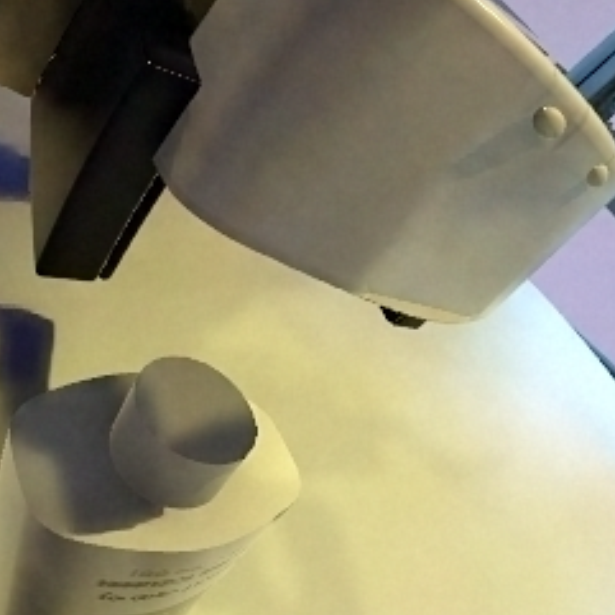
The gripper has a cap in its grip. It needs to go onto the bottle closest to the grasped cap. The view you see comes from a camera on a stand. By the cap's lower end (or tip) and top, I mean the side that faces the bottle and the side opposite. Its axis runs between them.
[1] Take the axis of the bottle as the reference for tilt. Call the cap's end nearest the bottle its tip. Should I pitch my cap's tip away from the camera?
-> Yes.
